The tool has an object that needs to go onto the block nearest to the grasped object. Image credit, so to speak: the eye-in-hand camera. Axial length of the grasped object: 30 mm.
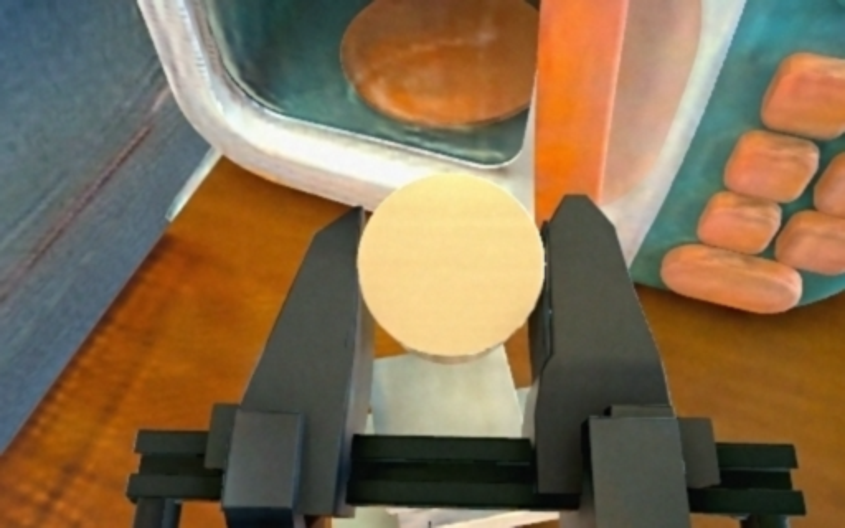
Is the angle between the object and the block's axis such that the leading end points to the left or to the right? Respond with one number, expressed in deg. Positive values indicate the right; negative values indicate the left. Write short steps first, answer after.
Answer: Leading end at (450, 290)
20 mm back along its center line: (450, 273)
If it were straight, that would be at (452, 230)
The difference has a component of 0.5 px to the left
At about 5.77 px/mm, that's 0.5 / 5.77 = 0.1 mm
Its tail end leans asin(0.1 / 20) = 0° that way
So: 0

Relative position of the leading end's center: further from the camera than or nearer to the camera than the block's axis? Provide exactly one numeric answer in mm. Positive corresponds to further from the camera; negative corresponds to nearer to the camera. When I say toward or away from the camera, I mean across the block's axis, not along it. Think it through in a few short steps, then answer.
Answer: Leading end at (450, 290), block at (446, 411)
Gap along the axis ≈ 17.6 mm
Pushed straight on, it lands at (448, 331)
Its miss has a component of 79.5 px further from the camera
Scale that way ≈ 4.27 px/mm
Offset = 79.5 / 4.27 = 18.6 mm
So: 18.6

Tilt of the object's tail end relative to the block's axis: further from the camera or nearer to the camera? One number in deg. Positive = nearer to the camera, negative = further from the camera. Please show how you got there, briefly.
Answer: Leading end at (450, 290)
20 mm back along its center line: (450, 273)
If it were straight, that would be at (452, 230)
The difference has a component of 37.1 px nearer to the camera
At about 4.71 px/mm, that's 37.1 / 4.71 = 7.9 mm
Its tail end leans asin(7.9 / 20) = 23° that way, so its leading end points further from the camera
So: 23

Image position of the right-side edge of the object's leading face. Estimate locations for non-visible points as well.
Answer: (524, 293)

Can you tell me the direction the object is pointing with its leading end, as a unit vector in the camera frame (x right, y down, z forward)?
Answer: [0.04, 0.19, 0.98]

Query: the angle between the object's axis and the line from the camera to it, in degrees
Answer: 9 deg

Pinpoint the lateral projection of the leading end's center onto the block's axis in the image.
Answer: (447, 375)
